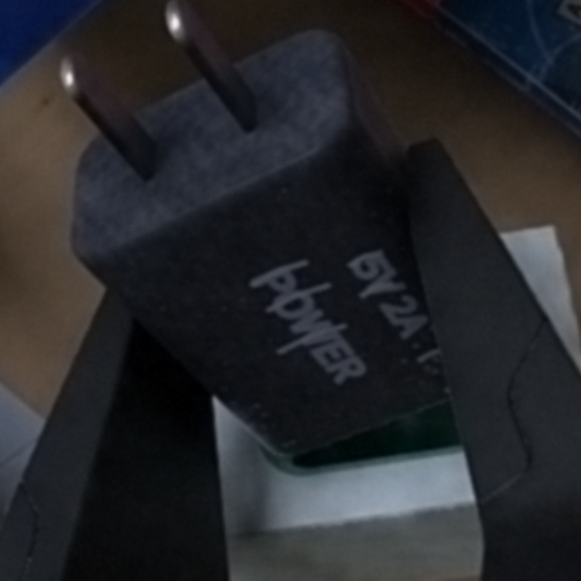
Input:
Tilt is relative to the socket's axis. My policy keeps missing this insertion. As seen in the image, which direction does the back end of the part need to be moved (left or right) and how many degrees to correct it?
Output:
Right, 14 degrees

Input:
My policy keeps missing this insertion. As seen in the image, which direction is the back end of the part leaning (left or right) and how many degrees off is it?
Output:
Left, 14 degrees

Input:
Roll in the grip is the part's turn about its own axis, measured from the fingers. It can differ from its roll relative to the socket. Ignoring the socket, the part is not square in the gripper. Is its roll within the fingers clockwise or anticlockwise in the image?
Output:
Anticlockwise

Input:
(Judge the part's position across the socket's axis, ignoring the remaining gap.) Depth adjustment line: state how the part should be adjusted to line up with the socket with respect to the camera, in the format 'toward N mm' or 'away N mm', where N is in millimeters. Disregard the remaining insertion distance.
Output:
away 0.7 mm

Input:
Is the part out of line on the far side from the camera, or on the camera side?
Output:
On the camera side, 0.7 mm.

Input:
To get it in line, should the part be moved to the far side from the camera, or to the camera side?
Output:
To the far side from the camera, 0.7 mm.

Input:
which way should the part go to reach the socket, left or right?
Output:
right

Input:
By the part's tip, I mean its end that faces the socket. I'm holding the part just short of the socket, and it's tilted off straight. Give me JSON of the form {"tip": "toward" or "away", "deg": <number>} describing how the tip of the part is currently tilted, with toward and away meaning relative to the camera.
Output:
{"tip": "toward", "deg": 14}

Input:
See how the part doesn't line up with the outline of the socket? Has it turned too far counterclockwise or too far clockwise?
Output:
counterclockwise

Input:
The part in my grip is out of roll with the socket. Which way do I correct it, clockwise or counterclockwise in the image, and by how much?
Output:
Clockwise, by 4°.

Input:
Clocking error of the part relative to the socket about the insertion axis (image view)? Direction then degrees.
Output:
CCW 4 deg
